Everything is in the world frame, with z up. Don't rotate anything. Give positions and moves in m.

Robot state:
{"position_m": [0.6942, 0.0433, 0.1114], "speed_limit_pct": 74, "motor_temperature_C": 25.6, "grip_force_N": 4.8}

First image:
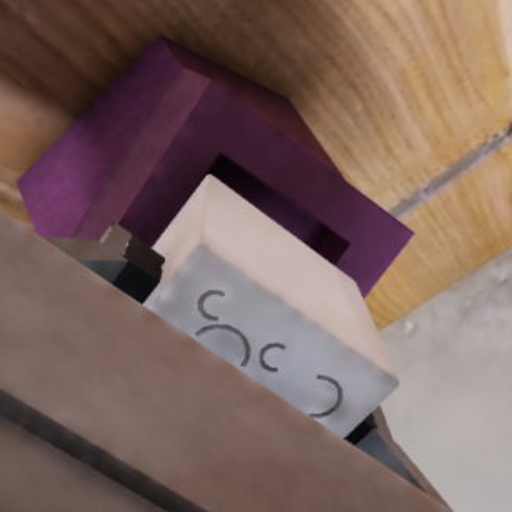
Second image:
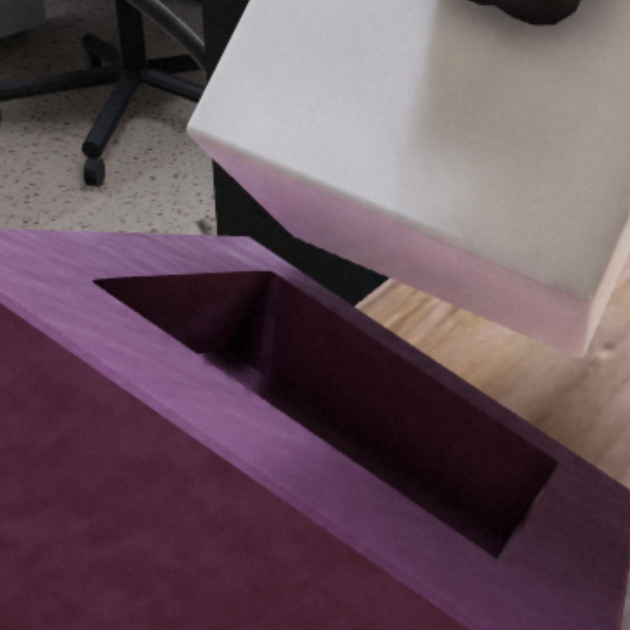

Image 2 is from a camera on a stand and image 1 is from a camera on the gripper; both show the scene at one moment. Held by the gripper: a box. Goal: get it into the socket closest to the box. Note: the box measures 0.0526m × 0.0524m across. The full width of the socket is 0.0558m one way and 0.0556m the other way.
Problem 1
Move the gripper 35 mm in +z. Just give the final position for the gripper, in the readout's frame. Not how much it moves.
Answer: [0.6942, 0.0433, 0.1464]
